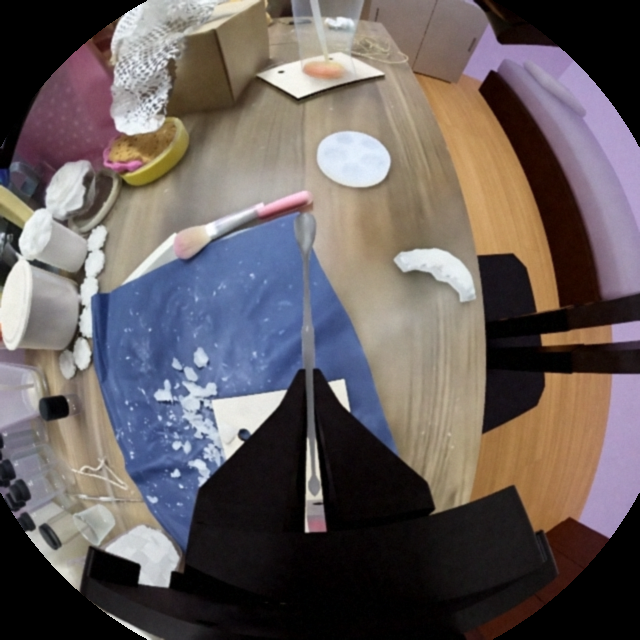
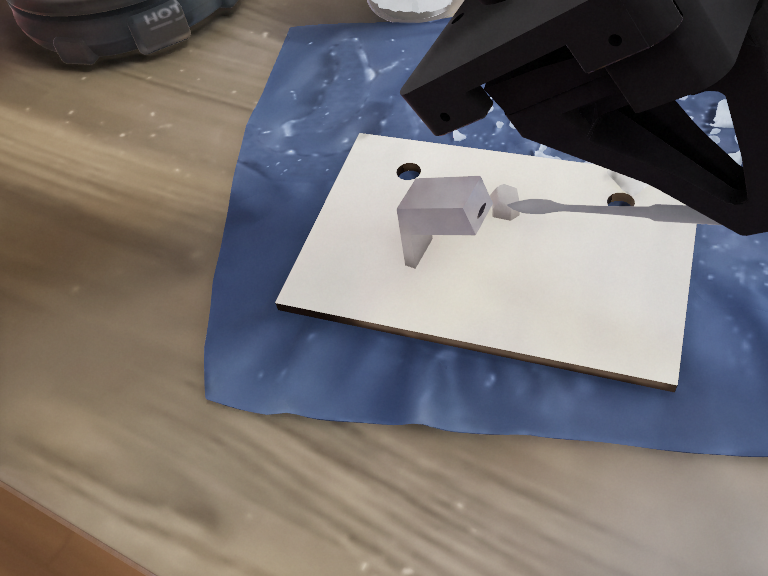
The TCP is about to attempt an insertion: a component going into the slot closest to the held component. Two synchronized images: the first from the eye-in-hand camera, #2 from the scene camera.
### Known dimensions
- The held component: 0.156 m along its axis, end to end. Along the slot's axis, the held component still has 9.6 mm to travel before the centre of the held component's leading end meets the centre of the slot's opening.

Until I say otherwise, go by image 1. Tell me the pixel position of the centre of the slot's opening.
(318, 503)

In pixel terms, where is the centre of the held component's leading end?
(314, 496)

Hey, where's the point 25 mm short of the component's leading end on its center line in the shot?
(313, 469)

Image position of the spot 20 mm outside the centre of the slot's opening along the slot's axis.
(317, 486)

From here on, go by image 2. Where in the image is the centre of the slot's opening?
(481, 210)

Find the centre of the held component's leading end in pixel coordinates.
(507, 204)

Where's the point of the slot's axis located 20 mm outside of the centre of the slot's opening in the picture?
(533, 210)

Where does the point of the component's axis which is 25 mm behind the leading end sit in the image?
(576, 208)

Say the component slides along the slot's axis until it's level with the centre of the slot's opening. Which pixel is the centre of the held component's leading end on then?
(483, 205)

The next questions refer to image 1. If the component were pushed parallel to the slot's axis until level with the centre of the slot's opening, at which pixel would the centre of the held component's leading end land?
(315, 504)

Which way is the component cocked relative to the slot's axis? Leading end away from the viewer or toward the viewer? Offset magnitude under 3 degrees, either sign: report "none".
toward

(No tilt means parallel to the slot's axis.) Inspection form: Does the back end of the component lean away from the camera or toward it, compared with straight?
The back end leans 4° away from the camera.

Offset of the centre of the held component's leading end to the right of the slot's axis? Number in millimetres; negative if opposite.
-2

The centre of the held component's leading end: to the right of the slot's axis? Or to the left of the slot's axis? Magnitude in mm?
2 mm left

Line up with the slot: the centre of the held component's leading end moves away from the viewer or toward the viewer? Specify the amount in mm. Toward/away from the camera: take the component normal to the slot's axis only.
1 mm away

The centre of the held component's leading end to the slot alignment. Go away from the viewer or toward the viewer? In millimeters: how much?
1 mm away

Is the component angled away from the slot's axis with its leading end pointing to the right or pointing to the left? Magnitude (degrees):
1 degree left

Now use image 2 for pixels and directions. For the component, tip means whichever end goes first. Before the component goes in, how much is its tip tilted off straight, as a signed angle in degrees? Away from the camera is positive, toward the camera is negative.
-2°
